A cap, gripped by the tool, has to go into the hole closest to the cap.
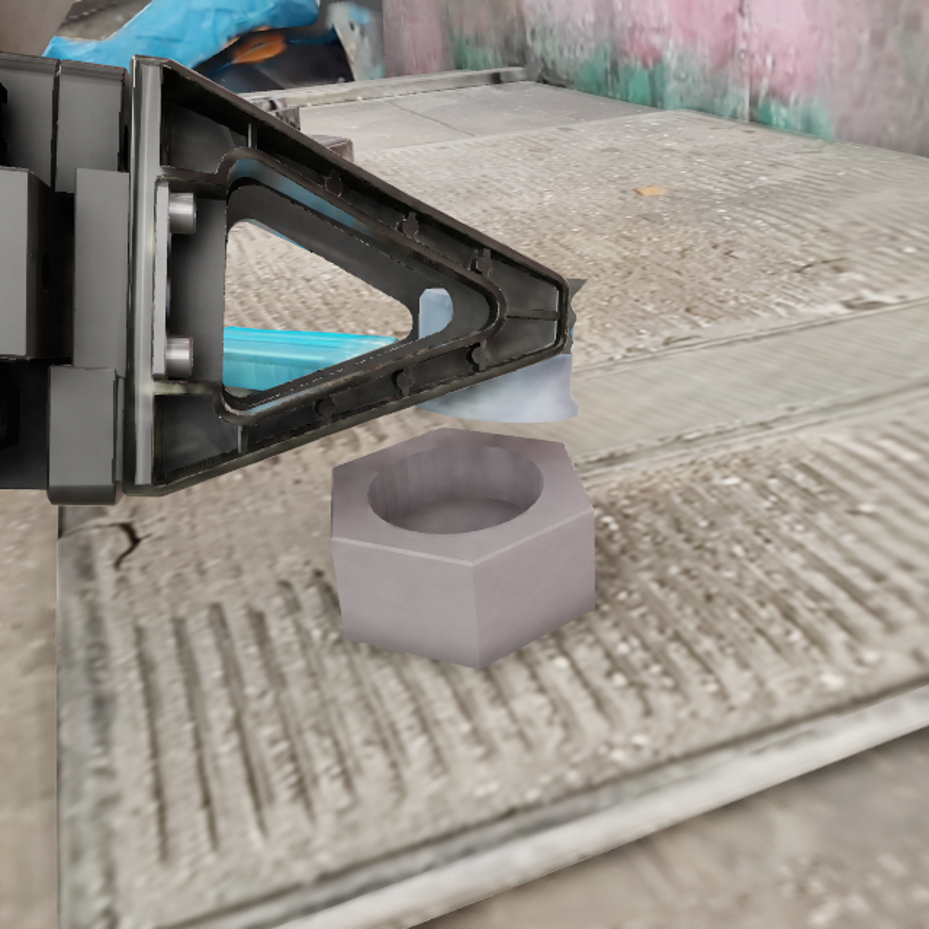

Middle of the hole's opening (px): (455, 485)
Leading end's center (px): (494, 405)
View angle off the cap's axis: 80 degrees
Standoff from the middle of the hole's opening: 13.6 mm
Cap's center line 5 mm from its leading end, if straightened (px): (493, 382)
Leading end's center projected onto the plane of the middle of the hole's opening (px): (497, 467)
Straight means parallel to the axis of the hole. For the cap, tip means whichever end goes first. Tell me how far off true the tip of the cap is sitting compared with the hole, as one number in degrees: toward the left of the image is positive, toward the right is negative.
8°
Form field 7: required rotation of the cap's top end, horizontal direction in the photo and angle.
Left, 8°
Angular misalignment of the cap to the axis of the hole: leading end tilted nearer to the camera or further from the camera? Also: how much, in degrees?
14 degrees nearer
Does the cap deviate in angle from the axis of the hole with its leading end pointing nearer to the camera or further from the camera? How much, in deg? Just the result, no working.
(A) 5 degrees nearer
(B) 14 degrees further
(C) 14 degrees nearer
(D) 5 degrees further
C
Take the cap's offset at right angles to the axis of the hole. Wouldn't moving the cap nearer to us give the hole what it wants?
Yes
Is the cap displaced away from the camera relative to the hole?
Yes
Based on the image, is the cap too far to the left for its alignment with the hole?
No
